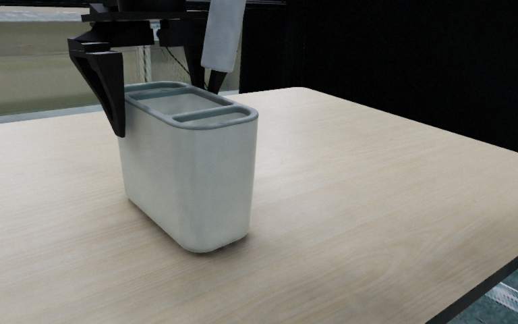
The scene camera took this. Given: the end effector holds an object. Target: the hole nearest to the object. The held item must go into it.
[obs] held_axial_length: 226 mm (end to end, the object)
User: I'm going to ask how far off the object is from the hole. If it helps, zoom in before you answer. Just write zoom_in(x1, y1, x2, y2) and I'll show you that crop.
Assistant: zoom_in(100, 0, 300, 200)
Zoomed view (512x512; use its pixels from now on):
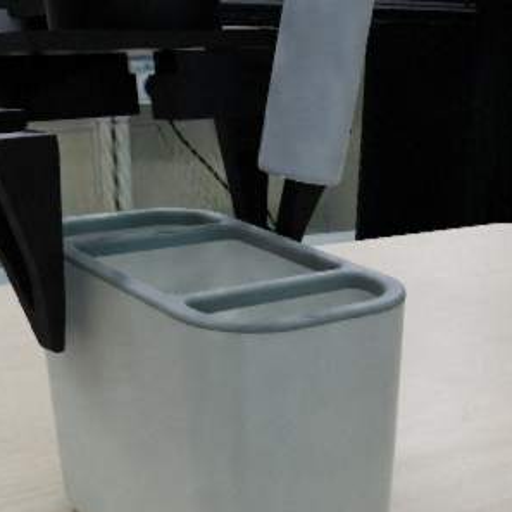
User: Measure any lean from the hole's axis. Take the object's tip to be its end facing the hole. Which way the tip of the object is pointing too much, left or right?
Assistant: It points too much to the left.
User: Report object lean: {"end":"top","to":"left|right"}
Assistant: {"end":"top","to":"right"}
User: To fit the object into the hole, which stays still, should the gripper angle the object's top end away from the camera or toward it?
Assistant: Angle the top end 4 degrees toward the camera.
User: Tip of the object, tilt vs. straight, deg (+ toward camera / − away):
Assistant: 4°
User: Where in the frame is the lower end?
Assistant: (298, 177)
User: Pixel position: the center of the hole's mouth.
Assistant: (299, 295)
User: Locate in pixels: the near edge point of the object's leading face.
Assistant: (298, 181)
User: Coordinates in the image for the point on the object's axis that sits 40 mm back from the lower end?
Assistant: (323, 33)
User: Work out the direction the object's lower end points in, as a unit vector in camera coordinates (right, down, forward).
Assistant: [-0.21, 0.93, 0.30]
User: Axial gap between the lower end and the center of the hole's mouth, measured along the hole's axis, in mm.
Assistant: 36 mm
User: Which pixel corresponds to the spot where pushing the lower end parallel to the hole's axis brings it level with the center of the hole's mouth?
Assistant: (297, 295)
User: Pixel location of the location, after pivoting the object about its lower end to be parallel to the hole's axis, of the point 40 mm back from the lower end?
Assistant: (299, 30)
